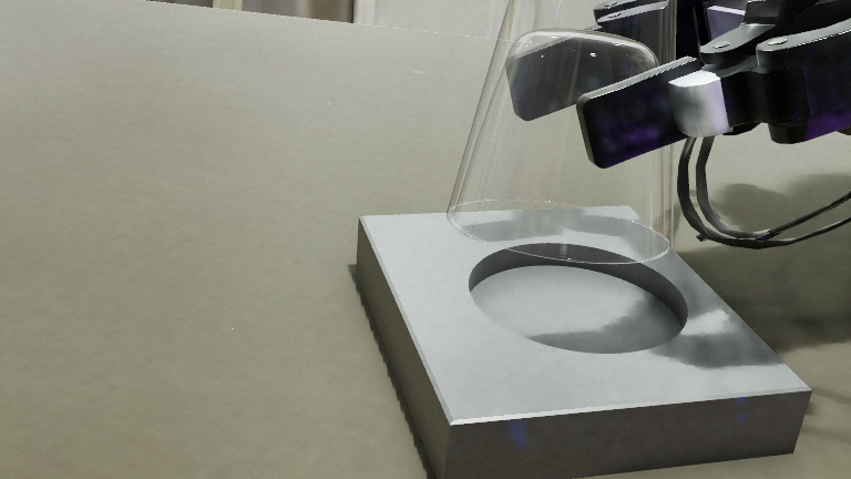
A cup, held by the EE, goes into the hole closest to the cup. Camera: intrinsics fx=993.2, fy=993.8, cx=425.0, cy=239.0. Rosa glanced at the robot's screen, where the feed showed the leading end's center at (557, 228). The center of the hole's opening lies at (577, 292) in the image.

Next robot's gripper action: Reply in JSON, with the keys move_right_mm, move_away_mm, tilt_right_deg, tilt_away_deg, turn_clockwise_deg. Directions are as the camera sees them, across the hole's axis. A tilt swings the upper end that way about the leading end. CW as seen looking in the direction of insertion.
{"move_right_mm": 10.1, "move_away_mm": 11.1, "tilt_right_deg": 0, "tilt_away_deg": -11, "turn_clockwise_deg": 0}
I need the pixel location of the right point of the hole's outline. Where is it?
(688, 311)
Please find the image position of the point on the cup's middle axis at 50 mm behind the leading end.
(580, 80)
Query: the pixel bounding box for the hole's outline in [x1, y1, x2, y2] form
[468, 243, 687, 353]
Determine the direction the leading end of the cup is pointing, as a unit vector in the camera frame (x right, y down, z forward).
[-0.11, 0.95, 0.28]
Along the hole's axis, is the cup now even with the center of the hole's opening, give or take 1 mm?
No
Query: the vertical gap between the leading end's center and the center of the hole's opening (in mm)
29 mm
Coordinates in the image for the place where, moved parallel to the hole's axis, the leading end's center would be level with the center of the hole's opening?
(546, 303)
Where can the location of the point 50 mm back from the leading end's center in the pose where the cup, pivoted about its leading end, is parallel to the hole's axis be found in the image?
(579, 86)
